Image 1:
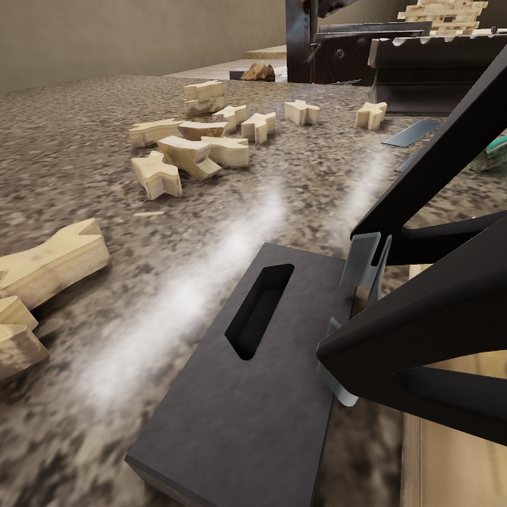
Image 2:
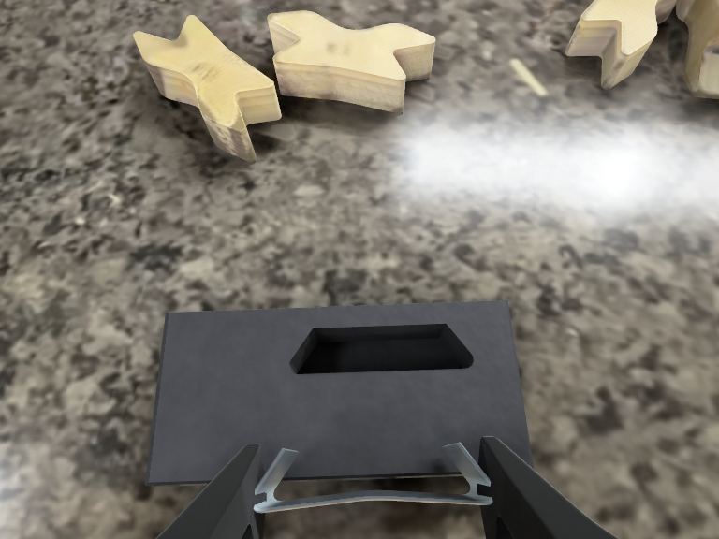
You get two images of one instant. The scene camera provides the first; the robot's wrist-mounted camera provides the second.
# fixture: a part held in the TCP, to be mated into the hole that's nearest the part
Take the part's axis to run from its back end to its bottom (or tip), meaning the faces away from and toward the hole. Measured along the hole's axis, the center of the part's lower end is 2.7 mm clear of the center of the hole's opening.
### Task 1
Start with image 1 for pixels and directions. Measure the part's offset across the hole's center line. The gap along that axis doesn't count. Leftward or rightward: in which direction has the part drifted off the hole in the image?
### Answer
Rightward
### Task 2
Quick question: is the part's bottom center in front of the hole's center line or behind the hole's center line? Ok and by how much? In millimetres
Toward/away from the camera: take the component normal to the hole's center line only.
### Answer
in front, 10 mm
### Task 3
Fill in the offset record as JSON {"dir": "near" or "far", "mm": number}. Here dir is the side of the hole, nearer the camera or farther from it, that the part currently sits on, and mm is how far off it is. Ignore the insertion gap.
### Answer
{"dir": "near", "mm": 10}
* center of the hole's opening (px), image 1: (261, 301)
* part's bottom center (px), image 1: (346, 329)
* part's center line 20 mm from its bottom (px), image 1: (362, 285)
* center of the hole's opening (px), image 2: (380, 348)
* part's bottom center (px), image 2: (371, 474)
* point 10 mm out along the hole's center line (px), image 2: (381, 337)
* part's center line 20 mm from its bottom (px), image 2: (372, 476)
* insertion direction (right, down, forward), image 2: [0.02, 0.40, 0.92]
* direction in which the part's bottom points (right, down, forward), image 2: [0.01, 0.35, 0.94]
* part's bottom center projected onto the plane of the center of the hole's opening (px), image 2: (371, 474)
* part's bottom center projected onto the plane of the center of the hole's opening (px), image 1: (345, 335)
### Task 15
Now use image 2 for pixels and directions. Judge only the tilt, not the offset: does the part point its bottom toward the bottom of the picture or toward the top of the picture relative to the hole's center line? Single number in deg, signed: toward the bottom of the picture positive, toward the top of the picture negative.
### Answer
-3
